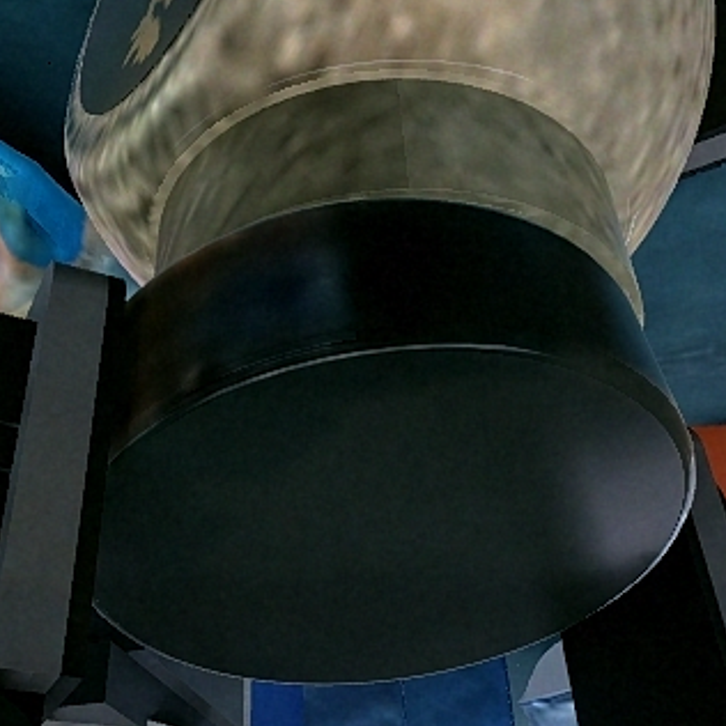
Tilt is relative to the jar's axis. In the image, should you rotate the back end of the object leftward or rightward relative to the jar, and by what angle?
Leftward, 5°
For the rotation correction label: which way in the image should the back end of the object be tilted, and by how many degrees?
Left, 5°
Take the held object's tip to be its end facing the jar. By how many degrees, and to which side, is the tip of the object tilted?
5° to the left
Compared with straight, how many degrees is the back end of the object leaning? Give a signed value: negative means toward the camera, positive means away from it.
-6°
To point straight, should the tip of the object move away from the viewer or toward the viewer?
toward
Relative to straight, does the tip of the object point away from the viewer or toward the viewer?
away
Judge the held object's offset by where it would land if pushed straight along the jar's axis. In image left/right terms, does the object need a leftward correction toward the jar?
No
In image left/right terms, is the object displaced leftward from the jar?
Yes
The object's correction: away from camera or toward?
Toward the camera.
